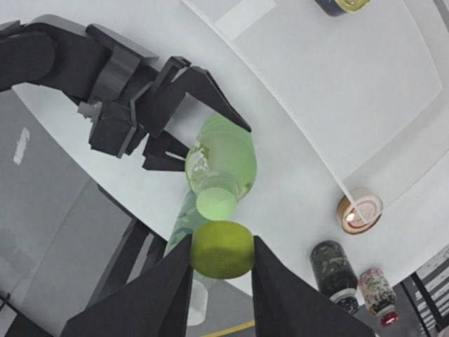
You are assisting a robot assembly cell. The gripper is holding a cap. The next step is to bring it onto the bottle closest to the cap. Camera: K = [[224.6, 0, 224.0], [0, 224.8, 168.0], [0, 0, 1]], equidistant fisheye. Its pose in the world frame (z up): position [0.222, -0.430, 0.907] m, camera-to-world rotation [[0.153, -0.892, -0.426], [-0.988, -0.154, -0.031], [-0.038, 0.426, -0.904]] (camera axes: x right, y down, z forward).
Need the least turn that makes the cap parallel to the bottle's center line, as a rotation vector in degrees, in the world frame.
[-2, 7, 0]
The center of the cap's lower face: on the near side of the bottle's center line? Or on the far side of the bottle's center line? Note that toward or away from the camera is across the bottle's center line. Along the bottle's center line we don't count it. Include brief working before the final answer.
Leading end at (222, 241), bottle at (216, 204)
Gap along the axis ≈ 36.3 mm
Pushed straight on, it lands at (225, 201)
Its miss has a component of 4.5 px to the near side
Scale that way ≈ 1.32 px/mm
Offset = 4.5 / 1.32 = 3.4 mm
Answer: near side
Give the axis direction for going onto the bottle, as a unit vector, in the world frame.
[0.00, 0.00, -1.00]
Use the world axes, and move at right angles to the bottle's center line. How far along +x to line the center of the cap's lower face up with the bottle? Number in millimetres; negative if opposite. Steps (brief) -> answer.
Move right ≈ -5.5 mm, along [0.07, -1.00, 0.00]
Move to the far side ≈ 3.4 mm, along [-1.00, -0.07, 0.00]
x: -5.5 × 0.07 + 3.4 × -1.0 = -3.8 mm
Answer: -3.8
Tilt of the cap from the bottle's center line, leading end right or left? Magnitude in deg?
1° left
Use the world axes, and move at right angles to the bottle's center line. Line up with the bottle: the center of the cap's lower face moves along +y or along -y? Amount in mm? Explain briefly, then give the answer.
Move right ≈ -5.5 mm, along [0.07, -1.00, 0.00]
Move to the far side ≈ 3.4 mm, along [-1.00, -0.07, 0.00]
y: -5.5 × -1.0 + 3.4 × -0.07 = 5.3 mm
Answer: 5.3 mm +y
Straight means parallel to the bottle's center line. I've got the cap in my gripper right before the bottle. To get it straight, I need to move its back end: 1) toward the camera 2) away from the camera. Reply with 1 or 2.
1
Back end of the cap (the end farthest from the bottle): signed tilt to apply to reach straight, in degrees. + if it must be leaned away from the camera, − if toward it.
-7°
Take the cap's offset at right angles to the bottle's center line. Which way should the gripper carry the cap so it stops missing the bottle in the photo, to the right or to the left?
It should carry it to the left.
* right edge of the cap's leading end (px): (253, 243)
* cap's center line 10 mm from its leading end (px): (222, 258)
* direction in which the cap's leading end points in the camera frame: [0.03, -0.53, 0.85]
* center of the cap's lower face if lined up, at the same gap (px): (211, 245)
